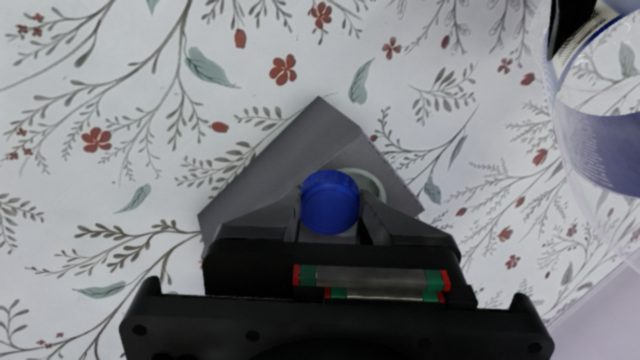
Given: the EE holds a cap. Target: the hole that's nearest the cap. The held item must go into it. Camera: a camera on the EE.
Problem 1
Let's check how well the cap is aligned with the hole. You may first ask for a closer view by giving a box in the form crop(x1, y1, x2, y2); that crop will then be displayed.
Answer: crop(250, 80, 440, 270)
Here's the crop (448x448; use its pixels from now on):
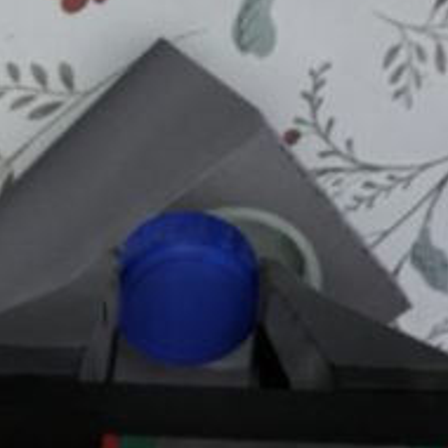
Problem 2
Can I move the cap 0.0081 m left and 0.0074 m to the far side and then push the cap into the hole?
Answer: No. That move goes the wrong way. Swing the cap's rear end 6° right and 3° to the near side, pivoting on its leading end. Move the cap 0.0081 m right and 0.0074 m to the far side. Then slide it straight in.
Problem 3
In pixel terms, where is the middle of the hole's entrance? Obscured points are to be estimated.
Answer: [230, 291]
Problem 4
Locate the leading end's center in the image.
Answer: [186, 275]
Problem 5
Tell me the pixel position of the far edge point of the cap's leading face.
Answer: [200, 334]
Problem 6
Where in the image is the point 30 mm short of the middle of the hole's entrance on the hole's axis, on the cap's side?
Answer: [249, 369]
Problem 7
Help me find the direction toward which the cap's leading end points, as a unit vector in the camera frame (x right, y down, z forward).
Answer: [0.02, -0.50, 0.87]
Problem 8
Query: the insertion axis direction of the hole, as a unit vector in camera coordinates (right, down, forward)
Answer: [-0.06, -0.43, 0.90]
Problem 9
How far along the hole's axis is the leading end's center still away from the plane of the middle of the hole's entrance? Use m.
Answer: 0.0027 m
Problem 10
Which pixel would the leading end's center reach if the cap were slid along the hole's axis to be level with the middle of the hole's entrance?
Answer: [185, 269]
